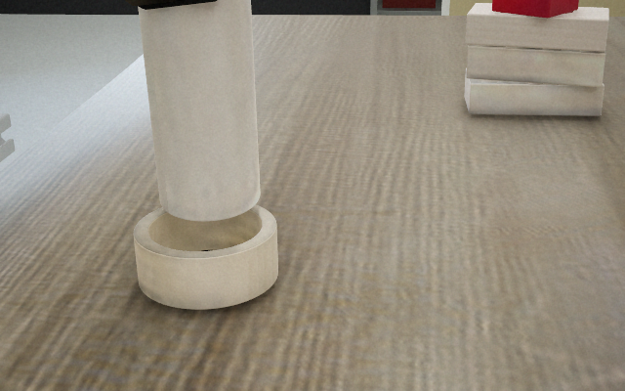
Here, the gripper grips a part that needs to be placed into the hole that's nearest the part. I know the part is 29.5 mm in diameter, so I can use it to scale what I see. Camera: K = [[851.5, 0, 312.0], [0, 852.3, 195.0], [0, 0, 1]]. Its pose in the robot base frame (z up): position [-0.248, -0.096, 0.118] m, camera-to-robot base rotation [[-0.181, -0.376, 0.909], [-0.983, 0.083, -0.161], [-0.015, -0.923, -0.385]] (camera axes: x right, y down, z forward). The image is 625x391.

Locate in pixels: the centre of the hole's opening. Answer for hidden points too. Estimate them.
[205, 225]

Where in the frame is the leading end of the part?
[210, 197]

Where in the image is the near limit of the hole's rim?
[207, 250]

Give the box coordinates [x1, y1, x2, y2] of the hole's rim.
[148, 203, 262, 250]

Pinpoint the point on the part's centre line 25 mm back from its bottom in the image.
[204, 119]

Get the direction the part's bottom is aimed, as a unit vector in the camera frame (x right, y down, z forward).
[0.01, 0.88, 0.47]

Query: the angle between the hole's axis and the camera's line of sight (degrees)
66

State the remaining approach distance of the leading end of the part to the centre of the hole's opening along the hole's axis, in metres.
0.0051 m

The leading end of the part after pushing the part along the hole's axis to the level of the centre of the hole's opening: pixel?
[211, 212]

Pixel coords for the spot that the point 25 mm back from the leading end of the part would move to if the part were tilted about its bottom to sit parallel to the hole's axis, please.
[205, 116]

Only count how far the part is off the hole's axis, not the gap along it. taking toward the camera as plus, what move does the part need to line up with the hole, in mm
+9.0 mm

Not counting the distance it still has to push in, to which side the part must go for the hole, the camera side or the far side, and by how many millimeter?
To the camera side, 9.0 mm.

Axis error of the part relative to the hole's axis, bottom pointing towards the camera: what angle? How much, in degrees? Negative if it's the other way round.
-6

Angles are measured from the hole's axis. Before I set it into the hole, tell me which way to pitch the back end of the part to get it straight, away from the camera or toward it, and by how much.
Away from the camera by 6°

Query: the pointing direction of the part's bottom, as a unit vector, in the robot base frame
[0.10, -0.02, -1.00]
